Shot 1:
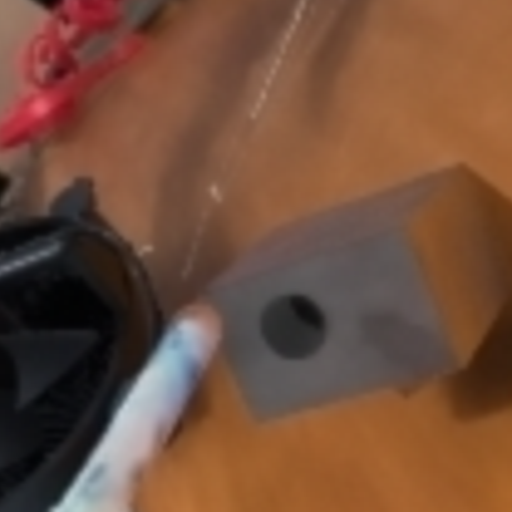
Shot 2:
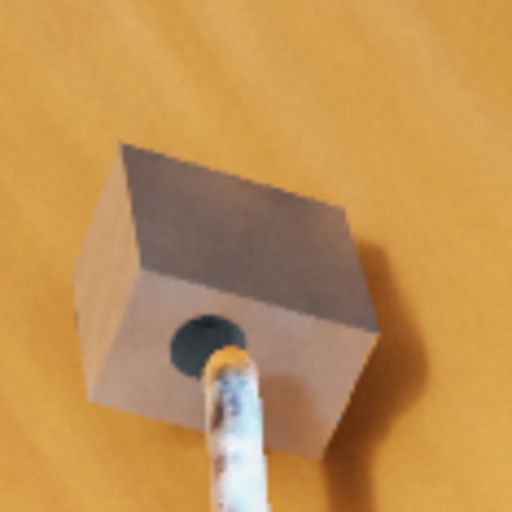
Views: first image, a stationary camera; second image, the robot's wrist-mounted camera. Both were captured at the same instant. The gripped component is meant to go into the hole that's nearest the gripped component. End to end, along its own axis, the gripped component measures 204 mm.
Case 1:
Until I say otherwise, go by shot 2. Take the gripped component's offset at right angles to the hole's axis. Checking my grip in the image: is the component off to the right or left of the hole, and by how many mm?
Right, 2 mm
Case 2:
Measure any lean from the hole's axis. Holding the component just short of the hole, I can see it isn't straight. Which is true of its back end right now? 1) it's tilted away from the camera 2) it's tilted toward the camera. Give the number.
1
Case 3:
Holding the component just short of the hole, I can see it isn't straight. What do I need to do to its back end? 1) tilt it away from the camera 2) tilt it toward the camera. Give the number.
2
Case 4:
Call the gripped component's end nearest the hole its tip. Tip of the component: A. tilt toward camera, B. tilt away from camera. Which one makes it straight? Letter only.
B
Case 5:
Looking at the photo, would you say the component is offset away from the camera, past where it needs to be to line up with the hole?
No
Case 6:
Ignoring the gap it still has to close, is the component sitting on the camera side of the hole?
Yes
